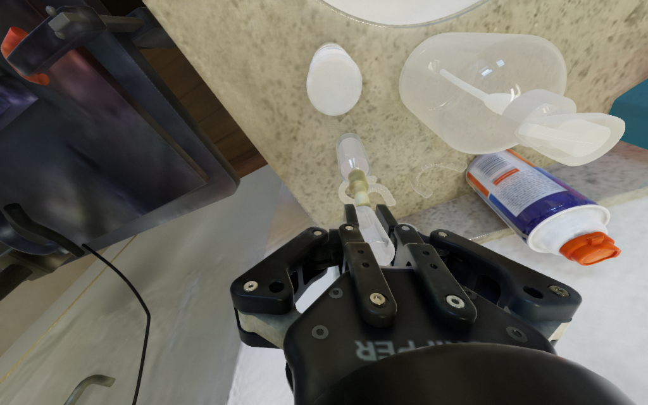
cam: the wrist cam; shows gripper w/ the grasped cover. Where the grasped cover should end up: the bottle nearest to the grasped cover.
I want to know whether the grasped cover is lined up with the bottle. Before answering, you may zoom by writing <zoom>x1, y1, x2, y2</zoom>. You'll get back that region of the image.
<zoom>300, 190, 400, 290</zoom>
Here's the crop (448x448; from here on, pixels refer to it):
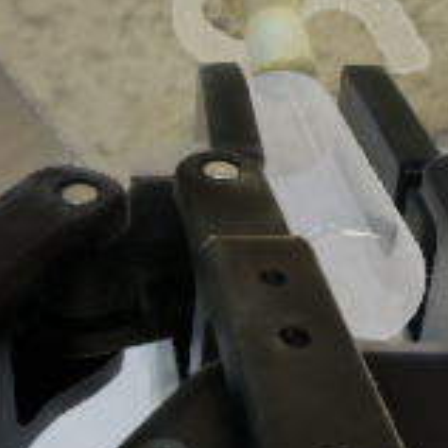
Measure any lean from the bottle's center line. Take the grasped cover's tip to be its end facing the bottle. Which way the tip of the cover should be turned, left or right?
It should be turned to the right.
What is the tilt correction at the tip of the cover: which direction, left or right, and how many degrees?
Right, 5.2°
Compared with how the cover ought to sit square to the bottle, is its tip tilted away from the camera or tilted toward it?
Away from the camera
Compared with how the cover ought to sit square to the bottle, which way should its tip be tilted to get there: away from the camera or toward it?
Toward it
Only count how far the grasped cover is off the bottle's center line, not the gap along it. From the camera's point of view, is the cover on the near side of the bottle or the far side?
The far side.
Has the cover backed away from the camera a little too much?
Yes
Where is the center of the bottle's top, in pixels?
[285, 80]
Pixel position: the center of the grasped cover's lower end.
[278, 125]
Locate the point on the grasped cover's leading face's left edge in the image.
[221, 139]
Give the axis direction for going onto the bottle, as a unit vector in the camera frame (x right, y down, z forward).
[0.00, -0.62, 0.78]
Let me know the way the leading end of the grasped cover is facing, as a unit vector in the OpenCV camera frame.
[0.00, -0.31, 0.95]
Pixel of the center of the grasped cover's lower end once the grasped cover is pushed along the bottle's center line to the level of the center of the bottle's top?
[271, 92]
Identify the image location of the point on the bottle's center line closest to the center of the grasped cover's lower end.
[293, 113]
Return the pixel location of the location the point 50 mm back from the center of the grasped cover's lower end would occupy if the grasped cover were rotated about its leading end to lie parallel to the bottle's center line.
[328, 366]
